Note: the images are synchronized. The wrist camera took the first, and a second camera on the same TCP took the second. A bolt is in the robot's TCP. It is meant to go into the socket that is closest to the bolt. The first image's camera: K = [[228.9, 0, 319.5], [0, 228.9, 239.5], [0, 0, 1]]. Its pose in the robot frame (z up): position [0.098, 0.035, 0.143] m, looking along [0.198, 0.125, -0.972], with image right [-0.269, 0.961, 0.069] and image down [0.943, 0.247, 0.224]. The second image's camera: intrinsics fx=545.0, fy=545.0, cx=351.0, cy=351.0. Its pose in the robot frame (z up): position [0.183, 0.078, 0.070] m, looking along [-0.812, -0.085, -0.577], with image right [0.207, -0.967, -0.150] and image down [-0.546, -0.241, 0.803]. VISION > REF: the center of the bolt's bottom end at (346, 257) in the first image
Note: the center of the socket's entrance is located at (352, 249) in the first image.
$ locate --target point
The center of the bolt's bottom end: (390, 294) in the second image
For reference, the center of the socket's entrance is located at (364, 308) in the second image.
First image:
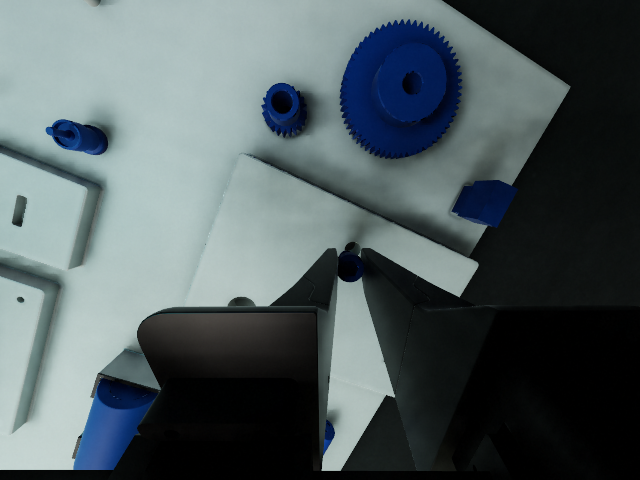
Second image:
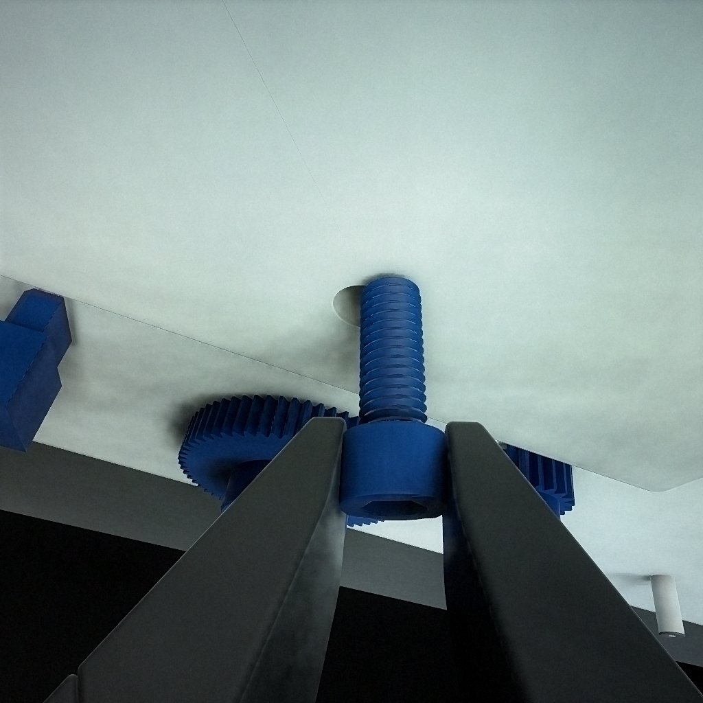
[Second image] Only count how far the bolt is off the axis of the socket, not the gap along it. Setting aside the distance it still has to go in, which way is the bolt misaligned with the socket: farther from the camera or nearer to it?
Nearer

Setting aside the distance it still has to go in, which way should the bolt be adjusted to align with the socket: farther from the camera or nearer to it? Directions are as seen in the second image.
Farther

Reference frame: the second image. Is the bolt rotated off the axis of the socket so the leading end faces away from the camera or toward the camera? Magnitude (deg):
7° toward

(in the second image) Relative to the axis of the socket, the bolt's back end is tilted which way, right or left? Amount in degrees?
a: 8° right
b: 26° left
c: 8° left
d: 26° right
a

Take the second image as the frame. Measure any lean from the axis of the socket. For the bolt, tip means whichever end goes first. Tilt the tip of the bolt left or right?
Right
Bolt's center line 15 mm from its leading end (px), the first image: (347, 262)
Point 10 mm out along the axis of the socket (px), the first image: (356, 254)
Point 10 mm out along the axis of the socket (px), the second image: (354, 365)
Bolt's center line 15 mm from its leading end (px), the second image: (392, 397)
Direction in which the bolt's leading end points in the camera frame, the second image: [0.02, -0.88, 0.48]
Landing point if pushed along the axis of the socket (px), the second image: (391, 289)
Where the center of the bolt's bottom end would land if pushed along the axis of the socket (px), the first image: (345, 257)

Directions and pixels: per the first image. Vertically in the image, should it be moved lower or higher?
Higher

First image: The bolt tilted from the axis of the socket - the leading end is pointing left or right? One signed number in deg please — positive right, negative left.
7

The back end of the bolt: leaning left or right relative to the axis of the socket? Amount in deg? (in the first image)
7° left

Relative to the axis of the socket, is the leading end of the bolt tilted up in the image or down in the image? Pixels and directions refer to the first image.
Down
